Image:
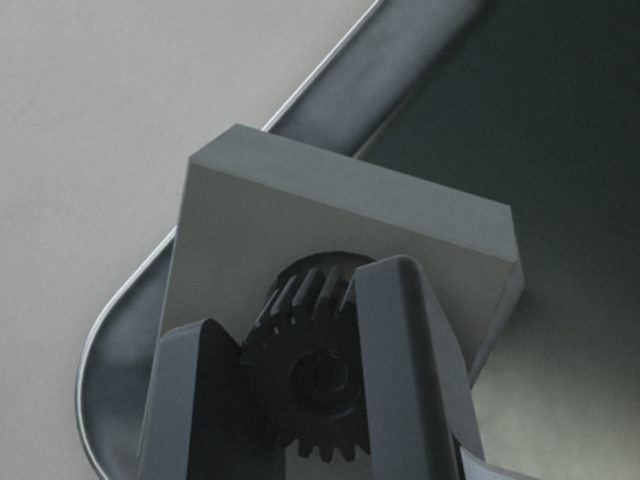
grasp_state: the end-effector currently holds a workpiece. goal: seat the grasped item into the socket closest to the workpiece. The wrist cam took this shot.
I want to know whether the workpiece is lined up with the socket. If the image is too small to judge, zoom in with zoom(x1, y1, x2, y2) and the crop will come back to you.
zoom(170, 170, 460, 460)
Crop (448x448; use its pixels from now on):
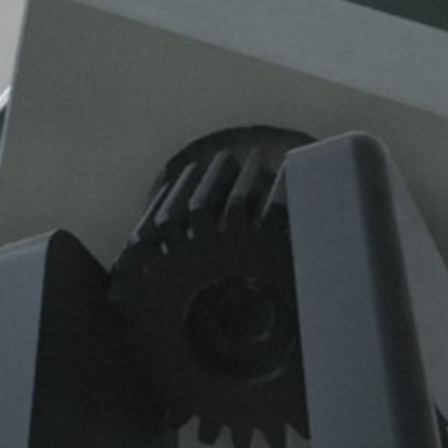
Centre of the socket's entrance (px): (266, 244)
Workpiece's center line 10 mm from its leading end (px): (243, 320)
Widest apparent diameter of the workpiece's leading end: 252 px
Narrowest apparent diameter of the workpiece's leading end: 227 px
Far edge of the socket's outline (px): (231, 344)
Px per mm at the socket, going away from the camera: 9.4
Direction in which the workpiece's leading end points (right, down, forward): [0.18, -0.29, 0.94]
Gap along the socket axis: 6.1 mm
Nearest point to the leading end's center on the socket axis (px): (254, 279)
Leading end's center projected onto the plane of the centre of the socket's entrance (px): (274, 231)
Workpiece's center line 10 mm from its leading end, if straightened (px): (239, 330)

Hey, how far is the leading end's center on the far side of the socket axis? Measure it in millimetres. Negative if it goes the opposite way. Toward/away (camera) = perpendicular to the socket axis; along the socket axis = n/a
-1.6

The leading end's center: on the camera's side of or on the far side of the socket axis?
Camera's side

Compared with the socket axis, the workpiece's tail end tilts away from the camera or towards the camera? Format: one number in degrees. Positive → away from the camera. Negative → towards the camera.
-5

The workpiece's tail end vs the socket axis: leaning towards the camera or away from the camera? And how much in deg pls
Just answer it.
Towards, 5°
